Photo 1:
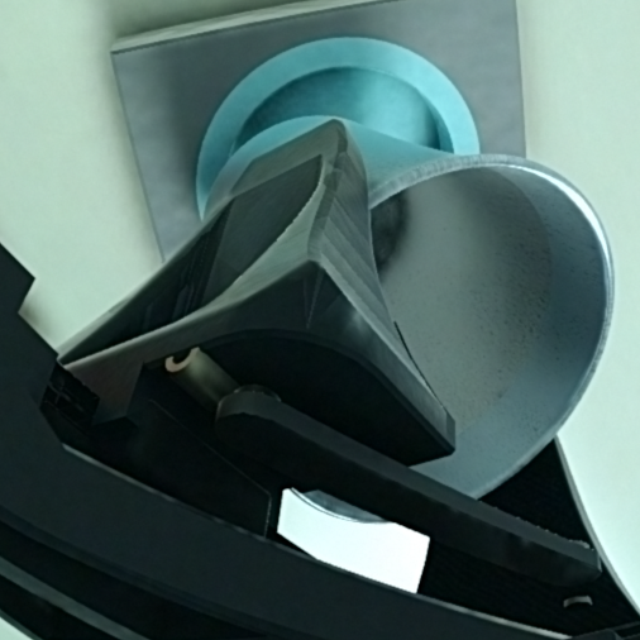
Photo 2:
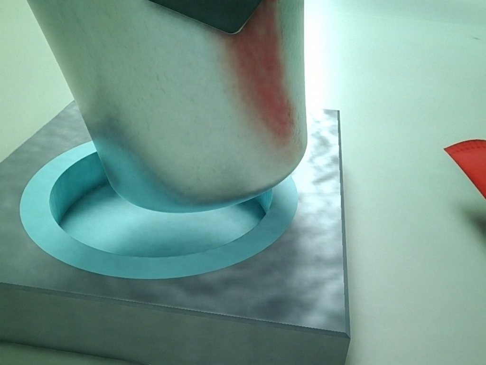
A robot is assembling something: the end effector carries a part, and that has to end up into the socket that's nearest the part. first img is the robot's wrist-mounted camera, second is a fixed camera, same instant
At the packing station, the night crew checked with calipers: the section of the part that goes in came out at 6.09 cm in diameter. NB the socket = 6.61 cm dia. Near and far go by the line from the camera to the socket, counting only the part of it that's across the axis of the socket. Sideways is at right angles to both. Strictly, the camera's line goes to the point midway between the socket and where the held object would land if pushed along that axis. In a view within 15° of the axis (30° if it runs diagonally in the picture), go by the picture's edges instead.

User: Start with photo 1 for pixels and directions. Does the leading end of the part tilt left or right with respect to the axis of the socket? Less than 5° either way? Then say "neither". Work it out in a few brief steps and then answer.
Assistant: Leading end at [306, 221]
50 mm back along its center line: [388, 298]
If it were straight, that would be at [345, 318]
The difference has a component of 47.8 px right
At about 4.71 px/mm, that's 47.8 / 4.71 = 10.1 mm
Its back end leans asin(10.1 / 50) = 12° that way, so its leading end points left
Answer: Left
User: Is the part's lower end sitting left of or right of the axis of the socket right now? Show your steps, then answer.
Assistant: Leading end at [306, 221], socket at [343, 182]
Gap along the axis ≈ 7.4 mm
Pushed straight in, it lands at [301, 210]
Its miss has a component of 50.0 px left
Scale that way ≈ 3.58 px/mm
Offset = 50.0 / 3.58 = 14.0 mm
Answer: Left
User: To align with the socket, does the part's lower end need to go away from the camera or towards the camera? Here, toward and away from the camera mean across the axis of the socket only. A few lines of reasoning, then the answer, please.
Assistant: Photo 1: leading end at [306, 221], socket at [343, 182]
Photo 2: leading end at [209, 161], socket at [164, 186]
Let g be the gap along the axis, d the offset away from photo 1's camera, and s the offset to the right in photo 1
s ≈ -14.0 mm
In photo 1 it looks 4.2 mm out along the axis: 0.42 g + 0.91 d + 0.07 s = 4.2
In photo 2 it looks 7.2 mm out along the axis: 0.85 g + 0.53 d + 0.03 s = 7.2
Solving: g = 7.6 mm, d = 2.2 mm
Answer: Towards
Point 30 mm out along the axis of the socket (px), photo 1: [369, 227]
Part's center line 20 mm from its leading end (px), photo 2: [196, 100]
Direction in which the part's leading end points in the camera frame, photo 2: [0.16, 0.84, 0.52]
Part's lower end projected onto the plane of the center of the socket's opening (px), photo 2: [209, 181]
